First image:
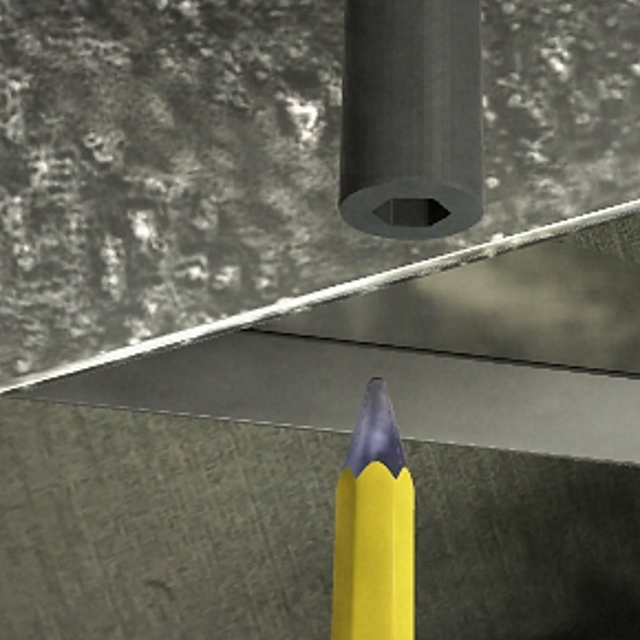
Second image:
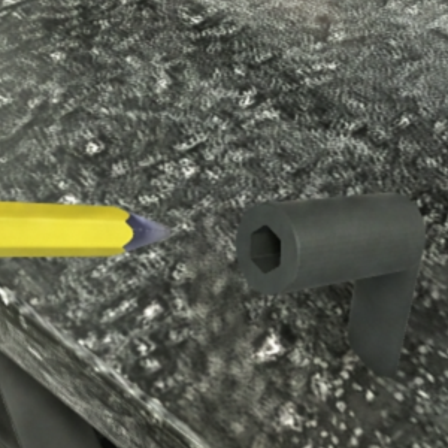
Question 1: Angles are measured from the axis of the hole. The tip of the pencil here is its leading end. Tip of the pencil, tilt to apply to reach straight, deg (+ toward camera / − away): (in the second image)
5°

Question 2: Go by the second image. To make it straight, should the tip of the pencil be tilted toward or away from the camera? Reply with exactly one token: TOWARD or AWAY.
TOWARD

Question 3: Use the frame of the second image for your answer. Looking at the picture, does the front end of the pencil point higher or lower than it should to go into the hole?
lower

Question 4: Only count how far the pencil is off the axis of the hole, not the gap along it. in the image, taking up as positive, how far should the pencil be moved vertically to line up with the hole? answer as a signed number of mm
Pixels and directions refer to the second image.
-4.9 mm
